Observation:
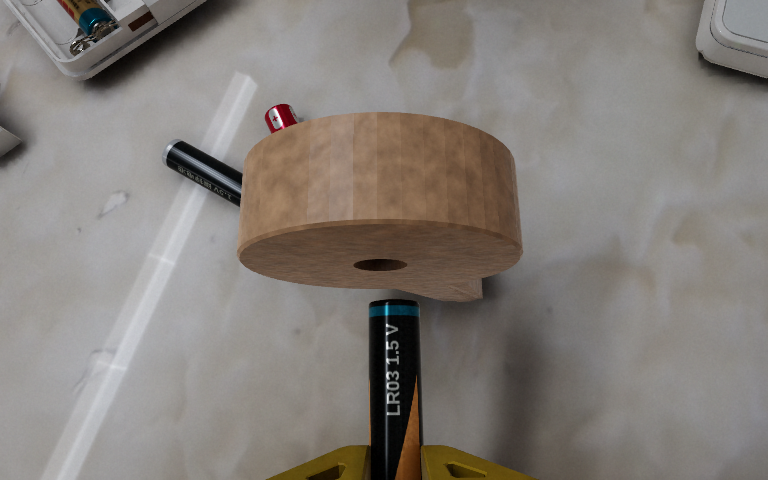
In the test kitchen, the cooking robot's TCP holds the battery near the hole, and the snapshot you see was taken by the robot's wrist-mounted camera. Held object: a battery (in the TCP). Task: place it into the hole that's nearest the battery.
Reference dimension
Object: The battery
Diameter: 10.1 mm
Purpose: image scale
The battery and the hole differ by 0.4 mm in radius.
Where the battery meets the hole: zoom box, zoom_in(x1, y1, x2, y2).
zoom_in(260, 190, 540, 470)
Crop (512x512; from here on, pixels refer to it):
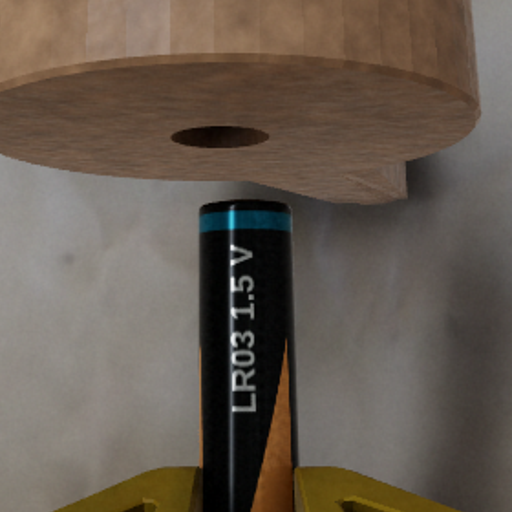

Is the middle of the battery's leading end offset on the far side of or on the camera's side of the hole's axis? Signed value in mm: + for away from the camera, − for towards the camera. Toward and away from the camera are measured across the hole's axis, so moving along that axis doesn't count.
+1

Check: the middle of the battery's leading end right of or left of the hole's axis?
Right

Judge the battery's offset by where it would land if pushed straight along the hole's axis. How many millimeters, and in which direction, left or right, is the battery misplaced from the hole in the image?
3 mm, right

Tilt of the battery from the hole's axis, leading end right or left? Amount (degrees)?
0°

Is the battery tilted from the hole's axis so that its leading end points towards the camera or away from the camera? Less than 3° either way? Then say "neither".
neither
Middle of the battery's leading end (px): (244, 202)
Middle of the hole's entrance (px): (220, 137)
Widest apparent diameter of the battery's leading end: 93 px
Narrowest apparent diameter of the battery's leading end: 14 px
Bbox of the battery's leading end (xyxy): [198, 194, 291, 208]
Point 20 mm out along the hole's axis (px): (221, 326)
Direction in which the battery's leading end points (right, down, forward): [-0.01, -0.96, 0.27]
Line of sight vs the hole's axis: 77°
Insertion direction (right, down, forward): [-0.01, -0.96, 0.27]
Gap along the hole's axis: 7 mm
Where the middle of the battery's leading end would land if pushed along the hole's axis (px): (243, 139)
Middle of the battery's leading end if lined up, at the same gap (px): (220, 201)
